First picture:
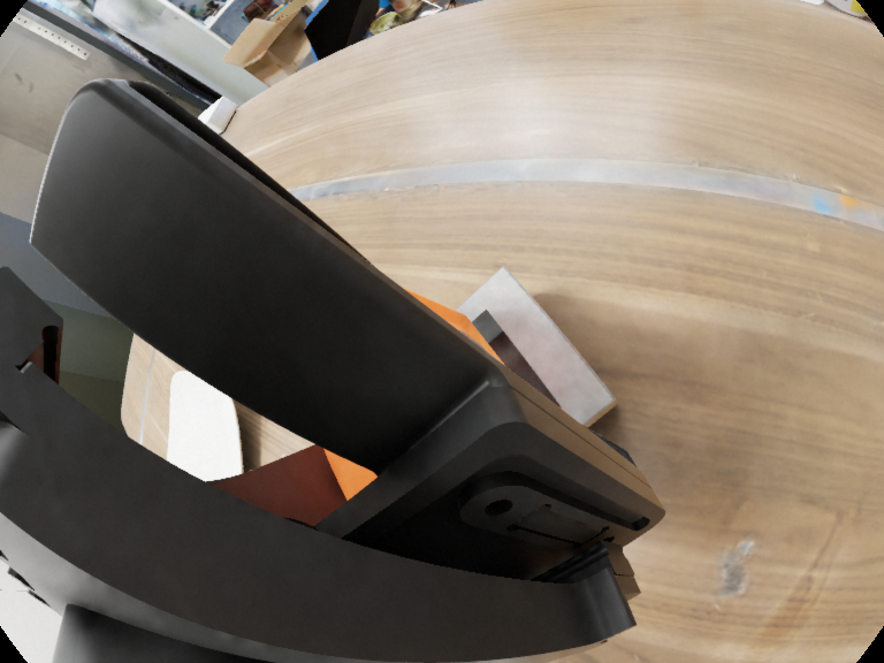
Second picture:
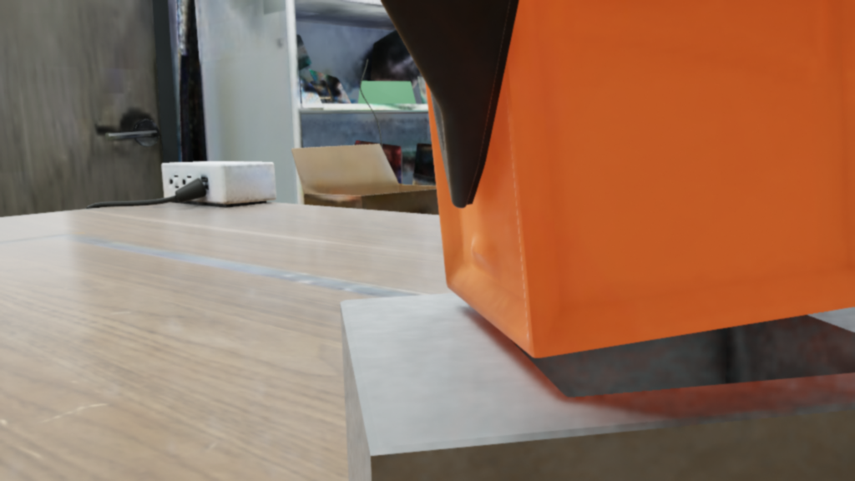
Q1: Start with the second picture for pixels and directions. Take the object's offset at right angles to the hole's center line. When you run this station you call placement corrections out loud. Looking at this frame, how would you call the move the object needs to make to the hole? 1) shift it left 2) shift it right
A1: 2
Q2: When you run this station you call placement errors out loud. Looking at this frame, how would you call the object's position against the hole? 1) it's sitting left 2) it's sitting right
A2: 1
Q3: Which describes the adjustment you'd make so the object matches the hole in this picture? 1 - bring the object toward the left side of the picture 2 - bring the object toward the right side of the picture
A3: 2
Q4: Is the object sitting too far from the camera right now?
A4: No
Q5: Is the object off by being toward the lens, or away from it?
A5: Toward the lens, 2.2 mm.
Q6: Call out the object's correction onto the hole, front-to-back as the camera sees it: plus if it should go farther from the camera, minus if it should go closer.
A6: +2.2 mm
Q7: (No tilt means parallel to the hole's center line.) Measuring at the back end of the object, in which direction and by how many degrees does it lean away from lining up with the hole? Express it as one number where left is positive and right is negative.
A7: +4.4°
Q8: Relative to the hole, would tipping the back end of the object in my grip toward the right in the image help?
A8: Yes
